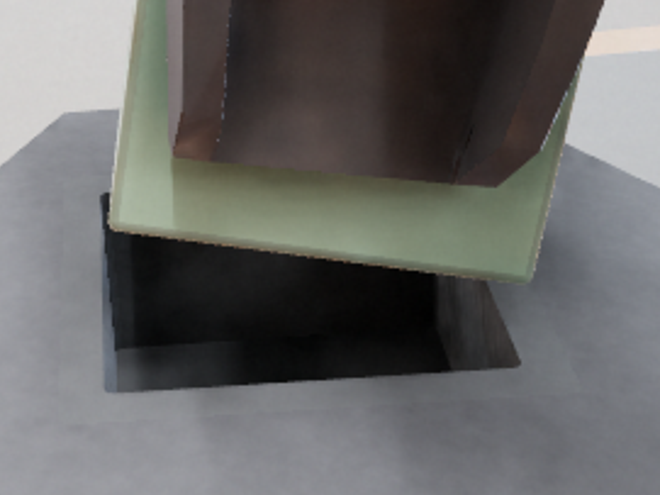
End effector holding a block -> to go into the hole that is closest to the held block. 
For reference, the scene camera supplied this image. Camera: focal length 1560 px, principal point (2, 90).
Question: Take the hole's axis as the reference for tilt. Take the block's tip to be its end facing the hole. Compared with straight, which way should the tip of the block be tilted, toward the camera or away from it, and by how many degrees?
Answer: Away from the camera, 7°

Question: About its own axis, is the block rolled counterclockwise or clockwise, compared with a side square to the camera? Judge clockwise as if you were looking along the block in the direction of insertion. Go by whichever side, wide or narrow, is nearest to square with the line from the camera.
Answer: Counterclockwise

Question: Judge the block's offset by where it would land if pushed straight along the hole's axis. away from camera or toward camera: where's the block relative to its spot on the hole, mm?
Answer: toward camera, 2.0 mm

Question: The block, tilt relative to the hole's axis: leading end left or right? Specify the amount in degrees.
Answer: Left, 11°

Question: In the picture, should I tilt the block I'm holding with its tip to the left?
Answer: No

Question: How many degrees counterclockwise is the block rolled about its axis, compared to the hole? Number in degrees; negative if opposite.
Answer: -3

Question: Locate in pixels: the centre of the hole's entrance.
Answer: (286, 269)

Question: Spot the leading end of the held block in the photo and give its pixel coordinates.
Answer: (301, 180)

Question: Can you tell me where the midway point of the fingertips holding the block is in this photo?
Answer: (286, 71)

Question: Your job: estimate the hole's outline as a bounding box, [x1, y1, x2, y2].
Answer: [99, 166, 523, 394]

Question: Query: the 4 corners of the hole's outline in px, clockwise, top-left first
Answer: (99, 192), (436, 166), (523, 367), (103, 394)

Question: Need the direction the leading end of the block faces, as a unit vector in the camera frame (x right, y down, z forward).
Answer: [-0.09, 0.94, 0.34]

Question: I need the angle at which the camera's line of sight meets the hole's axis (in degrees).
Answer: 58°

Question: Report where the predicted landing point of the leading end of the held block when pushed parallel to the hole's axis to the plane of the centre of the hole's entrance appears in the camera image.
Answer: (305, 282)

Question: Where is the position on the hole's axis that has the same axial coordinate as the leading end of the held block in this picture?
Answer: (282, 169)
